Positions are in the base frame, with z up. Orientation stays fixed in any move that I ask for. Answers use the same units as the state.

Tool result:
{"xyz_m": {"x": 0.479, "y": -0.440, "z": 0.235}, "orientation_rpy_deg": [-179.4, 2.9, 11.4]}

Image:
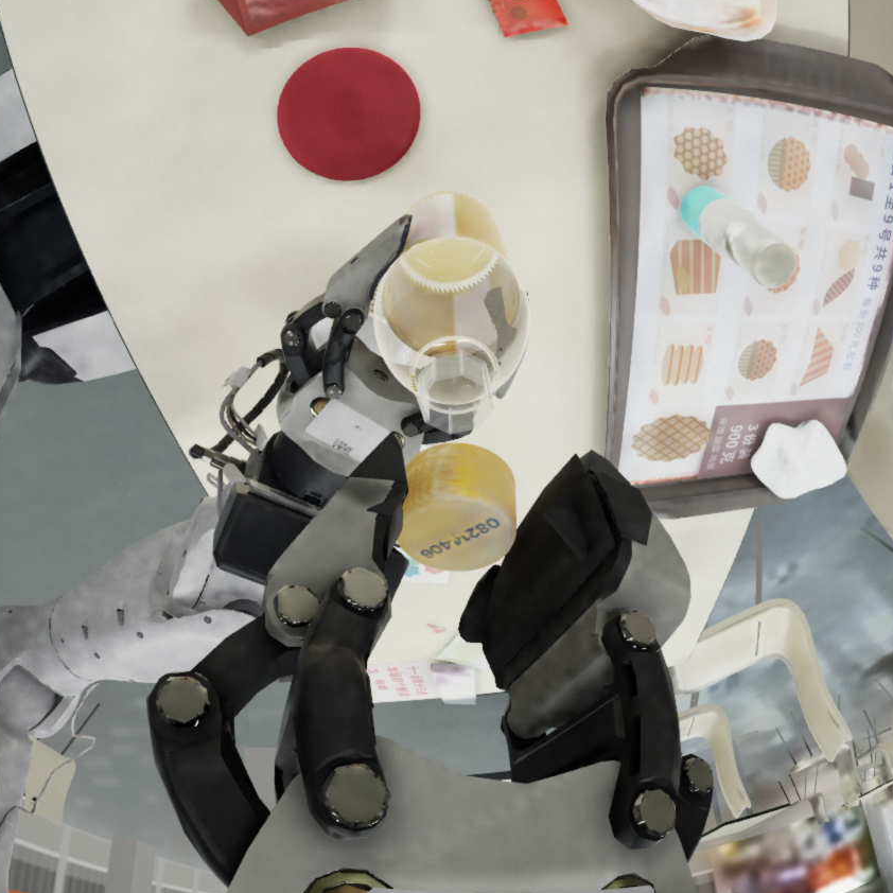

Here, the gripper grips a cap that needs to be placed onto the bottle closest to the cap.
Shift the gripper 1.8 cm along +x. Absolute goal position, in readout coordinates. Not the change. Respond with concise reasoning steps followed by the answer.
Now at {"x": 0.479, "y": -0.440, "z": 0.235}
Move by {"x": 0.018, "y": 0.000, "z": 0.000}
x: 0.479 + 0.018 = 0.497
y: -0.440 + 0.000 = -0.440
z: 0.235 + 0.000 = 0.235
So: {"x": 0.497, "y": -0.440, "z": 0.235}
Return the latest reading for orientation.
[-179.4, 2.9, 11.4]
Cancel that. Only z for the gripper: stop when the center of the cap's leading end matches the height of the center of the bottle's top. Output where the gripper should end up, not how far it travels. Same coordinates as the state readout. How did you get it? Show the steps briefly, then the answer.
Now at {"x": 0.479, "y": -0.440, "z": 0.235}
Move by {"x": 0.000, "y": 0.000, "z": -0.038}
x: 0.479 + 0.000 = 0.479
y: -0.440 + 0.000 = -0.440
z: 0.235 - 0.038 = 0.197
So: {"x": 0.479, "y": -0.440, "z": 0.197}
